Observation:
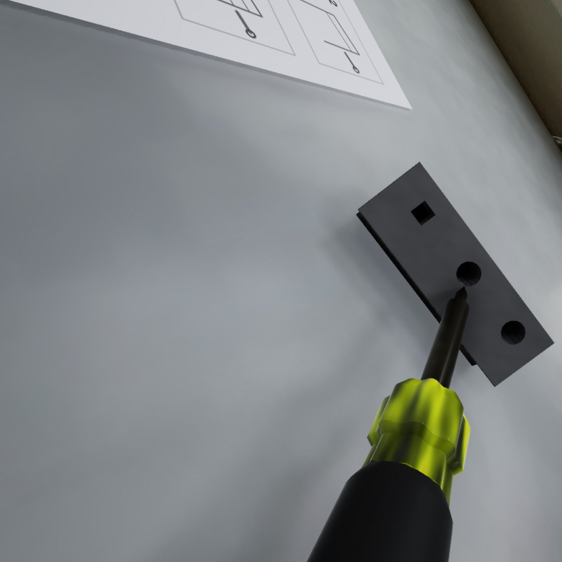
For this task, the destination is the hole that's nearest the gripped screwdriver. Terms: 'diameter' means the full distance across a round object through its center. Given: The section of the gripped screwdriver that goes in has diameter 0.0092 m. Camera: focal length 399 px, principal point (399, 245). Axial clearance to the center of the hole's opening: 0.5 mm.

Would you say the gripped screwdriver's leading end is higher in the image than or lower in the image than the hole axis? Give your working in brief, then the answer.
Leading end at (464, 286), hole at (468, 273)
Gap along the axis ≈ 0.5 mm
Pushed straight in, it lands at (464, 285)
Its miss has a component of 11.9 px down in the image
Scale that way ≈ 2.35 px/mm
Offset = 11.9 / 2.35 = 5.1 mm
So: Lower
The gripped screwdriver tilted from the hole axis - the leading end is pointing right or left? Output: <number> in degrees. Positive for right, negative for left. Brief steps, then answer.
Leading end at (464, 286)
50 mm back along its center line: (437, 373)
If it were straight, that would be at (495, 318)
The difference has a component of 52.4 px left
At about 3.26 px/mm, that's 52.4 / 3.26 = 16.1 mm
Its rear end leans asin(16.1 / 50) = 19° that way, so its leading end points right
So: 19
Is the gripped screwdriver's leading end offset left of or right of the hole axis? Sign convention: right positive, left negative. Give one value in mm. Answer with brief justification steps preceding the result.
Leading end at (464, 286), hole at (468, 273)
Gap along the axis ≈ 0.5 mm
Pushed straight in, it lands at (464, 285)
Its miss has a component of 4.6 px left
Scale that way ≈ 2.37 px/mm
Offset = 4.6 / 2.37 = 1.9 mm
So: -1.9
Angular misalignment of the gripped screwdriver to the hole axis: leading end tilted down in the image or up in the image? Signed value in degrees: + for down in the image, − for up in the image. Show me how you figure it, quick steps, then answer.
Leading end at (464, 286)
50 mm back along its center line: (437, 373)
If it were straight, that would be at (495, 318)
The difference has a component of 62.1 px down in the image
At about 3.18 px/mm, that's 62.1 / 3.18 = 19.5 mm
Its rear end leans asin(19.5 / 50) = 23° that way, so its leading end points up in the image
So: -23
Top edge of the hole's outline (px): (469, 261)
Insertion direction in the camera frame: [-0.02, -0.09, 1.00]
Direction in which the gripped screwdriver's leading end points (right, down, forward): [0.30, -0.47, 0.83]
